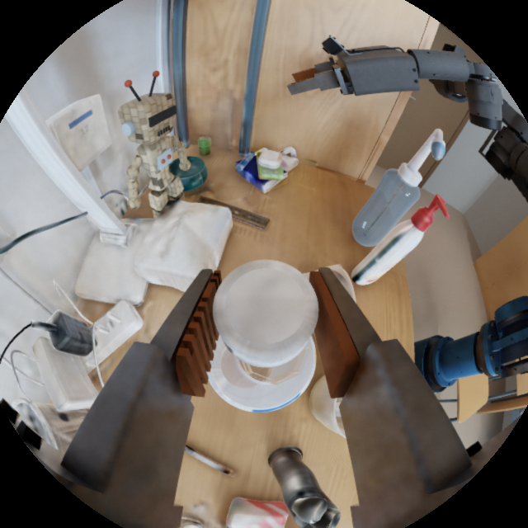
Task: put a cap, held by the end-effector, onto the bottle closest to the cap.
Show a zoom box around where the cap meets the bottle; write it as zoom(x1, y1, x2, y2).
zoom(160, 230, 360, 430)
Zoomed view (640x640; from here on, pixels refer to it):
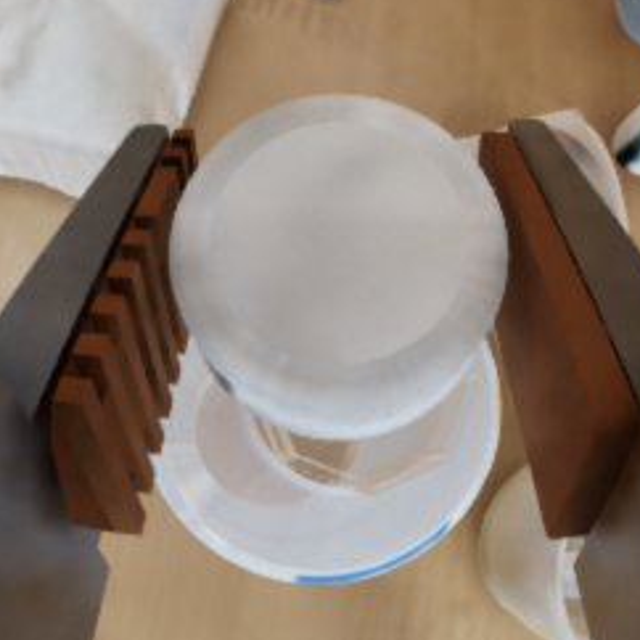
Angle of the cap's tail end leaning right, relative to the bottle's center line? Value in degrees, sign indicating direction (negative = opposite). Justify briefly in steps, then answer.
Leading end at (338,292)
10 mm back along its center line: (338,262)
If it were straight, that would be at (354,265)
The difference has a component of 16.0 px left
At about 11.22 px/mm, that's 16.0 / 11.22 = 1.4 mm
Its tail end leans asin(1.4 / 10) = 8° that way, so its leading end points right
=> -8
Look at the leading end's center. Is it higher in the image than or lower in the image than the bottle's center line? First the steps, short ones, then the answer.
Leading end at (338,292), bottle at (369,381)
Gap along the axis ≈ 3.8 mm
Pushed straight on, it lands at (333,300)
Its miss has a component of 81.0 px up in the image
Scale that way ≈ 9.13 px/mm
Offset = 81.0 / 9.13 = 8.9 mm
=> higher
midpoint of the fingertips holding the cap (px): (338,189)
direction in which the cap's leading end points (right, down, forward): [0.00, 0.52, 0.86]
